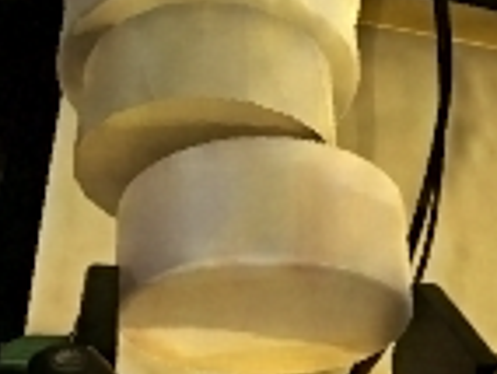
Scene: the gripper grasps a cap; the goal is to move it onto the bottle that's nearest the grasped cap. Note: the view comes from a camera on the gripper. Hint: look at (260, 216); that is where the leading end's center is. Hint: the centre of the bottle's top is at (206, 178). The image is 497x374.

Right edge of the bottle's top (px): (339, 179)
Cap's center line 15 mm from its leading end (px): (262, 278)
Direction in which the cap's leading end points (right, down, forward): [0.03, -0.87, 0.49]
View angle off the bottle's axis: 58°
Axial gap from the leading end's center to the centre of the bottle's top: 3 mm
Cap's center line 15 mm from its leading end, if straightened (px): (260, 279)
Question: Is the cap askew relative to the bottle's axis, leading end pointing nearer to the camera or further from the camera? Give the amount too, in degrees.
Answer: 1° further
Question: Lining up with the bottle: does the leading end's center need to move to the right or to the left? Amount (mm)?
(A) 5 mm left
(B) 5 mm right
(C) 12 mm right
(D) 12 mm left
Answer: D
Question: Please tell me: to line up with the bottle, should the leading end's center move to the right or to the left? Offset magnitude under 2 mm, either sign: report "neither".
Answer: Left
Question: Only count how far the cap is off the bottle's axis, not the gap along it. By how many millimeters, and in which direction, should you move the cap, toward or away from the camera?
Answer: 10 mm toward the camera
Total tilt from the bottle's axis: 1°
